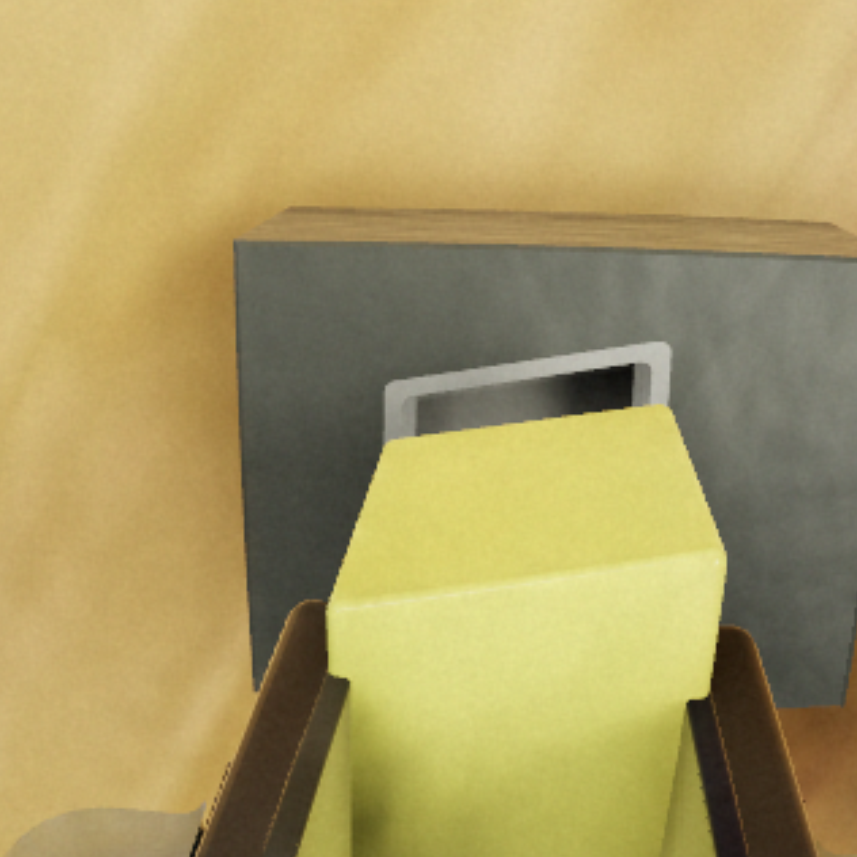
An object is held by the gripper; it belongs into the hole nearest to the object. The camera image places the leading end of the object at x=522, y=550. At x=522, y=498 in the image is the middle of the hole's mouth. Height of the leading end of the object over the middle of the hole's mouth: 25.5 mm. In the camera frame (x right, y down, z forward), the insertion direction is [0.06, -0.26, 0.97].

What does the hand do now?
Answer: Swing the object's back end 2.8° toward the camera, pivoting on its leading end. Move the object 4.1 mm away from the camera. Then slide it straight in.

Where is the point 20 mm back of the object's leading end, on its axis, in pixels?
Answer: x=521, y=654

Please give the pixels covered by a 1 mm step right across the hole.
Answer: 8.2

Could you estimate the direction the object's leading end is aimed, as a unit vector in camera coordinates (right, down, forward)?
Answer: [0.06, -0.30, 0.95]

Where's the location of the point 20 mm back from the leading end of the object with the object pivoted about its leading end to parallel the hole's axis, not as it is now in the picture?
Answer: x=522, y=644

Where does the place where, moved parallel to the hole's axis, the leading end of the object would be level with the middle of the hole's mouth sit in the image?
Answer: x=523, y=467
